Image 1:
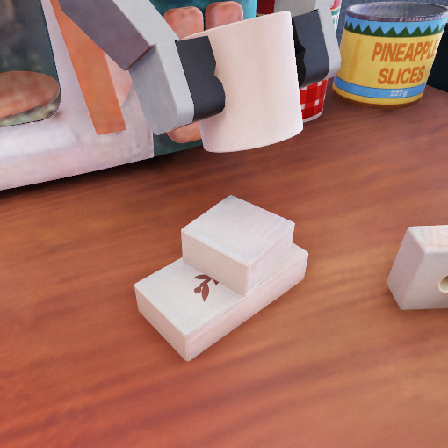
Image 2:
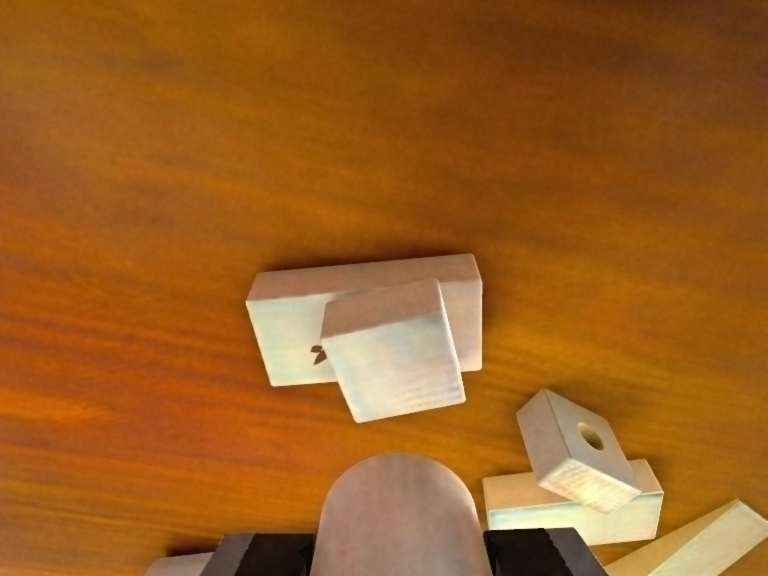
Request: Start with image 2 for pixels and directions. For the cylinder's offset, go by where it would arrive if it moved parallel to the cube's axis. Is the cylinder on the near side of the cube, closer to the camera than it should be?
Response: No
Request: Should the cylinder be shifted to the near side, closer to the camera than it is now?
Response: Yes
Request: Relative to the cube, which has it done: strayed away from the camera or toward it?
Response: away
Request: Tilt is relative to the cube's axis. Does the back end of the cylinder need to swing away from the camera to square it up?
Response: Yes
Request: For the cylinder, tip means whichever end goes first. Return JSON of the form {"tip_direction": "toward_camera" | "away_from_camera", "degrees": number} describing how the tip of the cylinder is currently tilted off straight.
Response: {"tip_direction": "away_from_camera", "degrees": 19}
